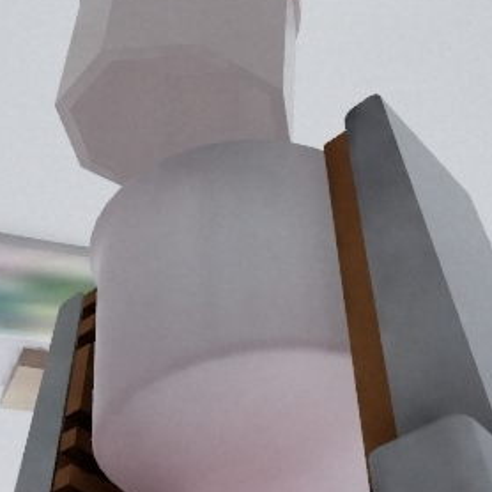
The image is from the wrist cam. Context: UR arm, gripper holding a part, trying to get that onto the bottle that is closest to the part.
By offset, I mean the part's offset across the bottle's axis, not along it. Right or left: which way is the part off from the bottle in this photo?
It's off to the right.
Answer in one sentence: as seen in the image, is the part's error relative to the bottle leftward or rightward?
Its error is rightward.
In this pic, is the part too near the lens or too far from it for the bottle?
Too far
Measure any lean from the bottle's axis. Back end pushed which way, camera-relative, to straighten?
Away from the camera.
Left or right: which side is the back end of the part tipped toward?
Right
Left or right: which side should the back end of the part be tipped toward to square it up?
Left
